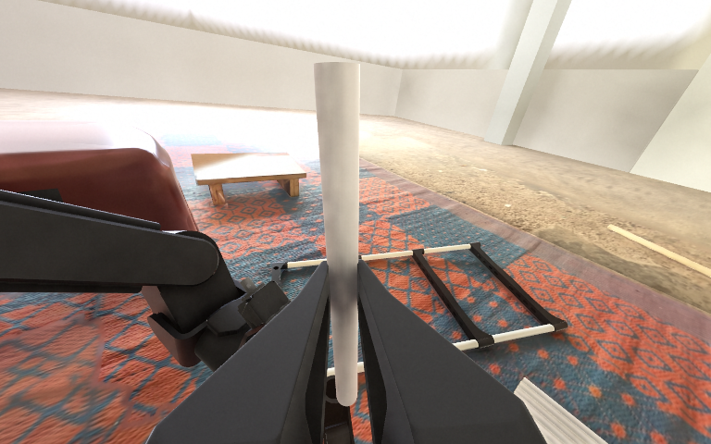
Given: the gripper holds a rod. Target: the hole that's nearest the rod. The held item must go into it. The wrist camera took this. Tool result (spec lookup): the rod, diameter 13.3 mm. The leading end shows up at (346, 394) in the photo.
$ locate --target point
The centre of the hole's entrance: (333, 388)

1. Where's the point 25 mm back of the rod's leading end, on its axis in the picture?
(346, 371)

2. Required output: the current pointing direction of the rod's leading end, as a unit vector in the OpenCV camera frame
[0.00, 0.88, 0.48]

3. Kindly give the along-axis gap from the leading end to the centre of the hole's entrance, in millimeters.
23

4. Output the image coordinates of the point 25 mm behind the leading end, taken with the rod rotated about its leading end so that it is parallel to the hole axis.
(350, 372)

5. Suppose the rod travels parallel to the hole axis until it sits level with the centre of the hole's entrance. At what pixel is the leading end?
(343, 411)

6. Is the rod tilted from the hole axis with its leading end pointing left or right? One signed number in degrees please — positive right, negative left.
6

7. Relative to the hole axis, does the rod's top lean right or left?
Left

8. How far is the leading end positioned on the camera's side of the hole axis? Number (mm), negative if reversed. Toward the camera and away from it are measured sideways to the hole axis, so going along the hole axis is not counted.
13
